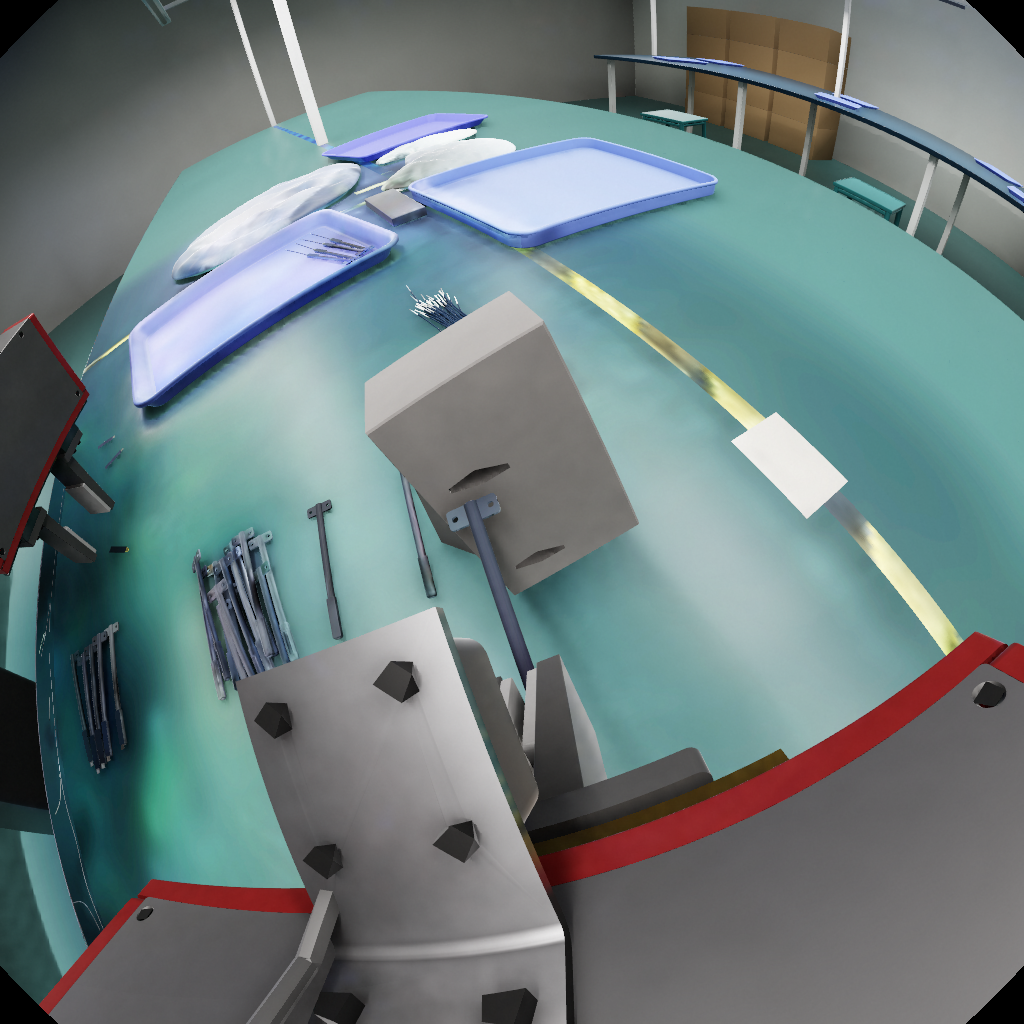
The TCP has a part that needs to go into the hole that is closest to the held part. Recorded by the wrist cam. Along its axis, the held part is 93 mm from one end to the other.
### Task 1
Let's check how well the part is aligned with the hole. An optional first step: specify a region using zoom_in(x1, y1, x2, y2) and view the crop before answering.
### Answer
zoom_in(290, 400, 620, 730)
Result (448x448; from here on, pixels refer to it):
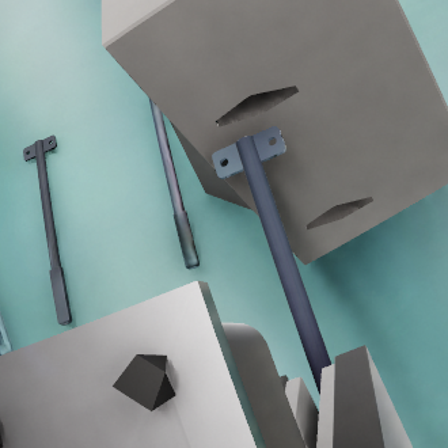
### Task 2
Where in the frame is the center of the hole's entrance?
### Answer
[255, 105]
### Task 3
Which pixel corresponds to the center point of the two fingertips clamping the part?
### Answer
[337, 423]
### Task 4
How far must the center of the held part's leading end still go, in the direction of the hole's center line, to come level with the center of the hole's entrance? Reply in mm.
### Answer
2 mm
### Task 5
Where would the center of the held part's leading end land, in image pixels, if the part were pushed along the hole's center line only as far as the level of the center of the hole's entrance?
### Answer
[242, 133]
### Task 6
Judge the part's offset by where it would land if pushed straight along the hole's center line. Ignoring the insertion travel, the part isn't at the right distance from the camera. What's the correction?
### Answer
Bring it closer to the camera.
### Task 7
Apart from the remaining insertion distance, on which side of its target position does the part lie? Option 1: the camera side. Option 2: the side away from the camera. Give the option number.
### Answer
2
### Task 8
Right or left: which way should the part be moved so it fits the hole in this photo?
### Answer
right
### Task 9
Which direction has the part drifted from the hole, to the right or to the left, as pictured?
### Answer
It has drifted to the left.
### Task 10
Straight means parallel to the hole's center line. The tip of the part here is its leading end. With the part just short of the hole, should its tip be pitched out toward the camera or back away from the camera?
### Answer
Back away from the camera
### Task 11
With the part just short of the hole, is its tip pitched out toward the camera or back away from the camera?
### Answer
Out toward the camera
